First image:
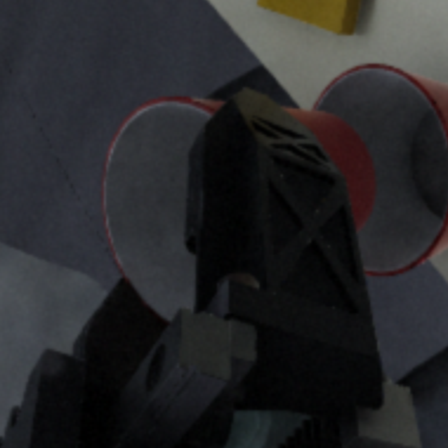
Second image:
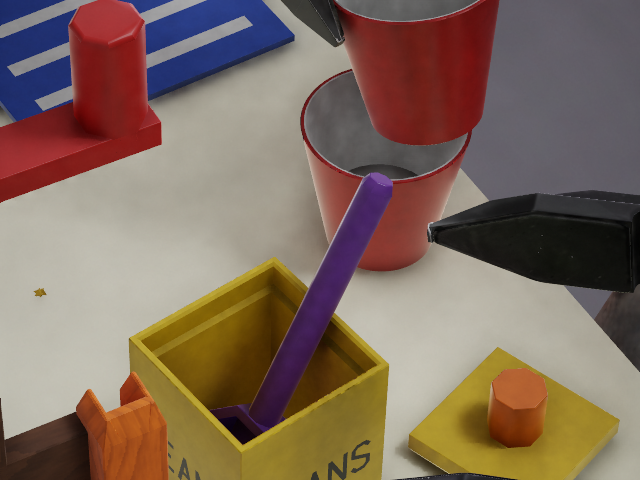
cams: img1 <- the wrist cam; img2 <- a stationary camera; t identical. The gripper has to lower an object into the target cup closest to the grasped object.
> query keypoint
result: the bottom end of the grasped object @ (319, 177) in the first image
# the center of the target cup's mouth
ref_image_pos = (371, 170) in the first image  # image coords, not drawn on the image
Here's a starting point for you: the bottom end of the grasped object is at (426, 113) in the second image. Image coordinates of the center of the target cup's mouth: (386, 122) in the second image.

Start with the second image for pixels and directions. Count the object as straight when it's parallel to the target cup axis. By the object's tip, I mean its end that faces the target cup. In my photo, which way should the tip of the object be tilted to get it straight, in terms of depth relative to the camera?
Away from the camera
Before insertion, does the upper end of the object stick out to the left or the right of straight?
left
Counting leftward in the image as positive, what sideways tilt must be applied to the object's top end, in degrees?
-8.2°
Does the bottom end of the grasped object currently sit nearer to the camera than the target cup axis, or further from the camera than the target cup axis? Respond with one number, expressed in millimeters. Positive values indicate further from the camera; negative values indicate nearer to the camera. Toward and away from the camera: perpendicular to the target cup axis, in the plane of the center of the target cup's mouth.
-1.7
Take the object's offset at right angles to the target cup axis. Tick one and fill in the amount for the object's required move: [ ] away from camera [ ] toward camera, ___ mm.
Away from camera, 1.7 mm
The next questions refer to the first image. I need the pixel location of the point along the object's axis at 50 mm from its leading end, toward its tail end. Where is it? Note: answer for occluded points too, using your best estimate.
(181, 221)
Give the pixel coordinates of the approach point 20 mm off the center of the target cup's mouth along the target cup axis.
(313, 176)
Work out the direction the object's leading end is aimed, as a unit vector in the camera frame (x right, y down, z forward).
[0.69, -0.09, 0.71]
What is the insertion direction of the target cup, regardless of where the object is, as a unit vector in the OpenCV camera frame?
[0.82, 0.01, 0.58]
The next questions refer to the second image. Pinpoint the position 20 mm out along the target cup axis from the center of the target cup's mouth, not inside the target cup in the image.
(389, 75)
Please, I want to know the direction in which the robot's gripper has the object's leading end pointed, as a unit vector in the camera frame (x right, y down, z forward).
[0.11, 0.80, 0.60]
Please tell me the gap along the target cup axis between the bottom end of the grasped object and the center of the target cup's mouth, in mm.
6.5 mm
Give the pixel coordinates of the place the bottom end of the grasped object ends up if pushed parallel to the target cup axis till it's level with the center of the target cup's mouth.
(425, 128)
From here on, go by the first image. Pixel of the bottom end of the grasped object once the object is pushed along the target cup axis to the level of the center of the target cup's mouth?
(337, 176)
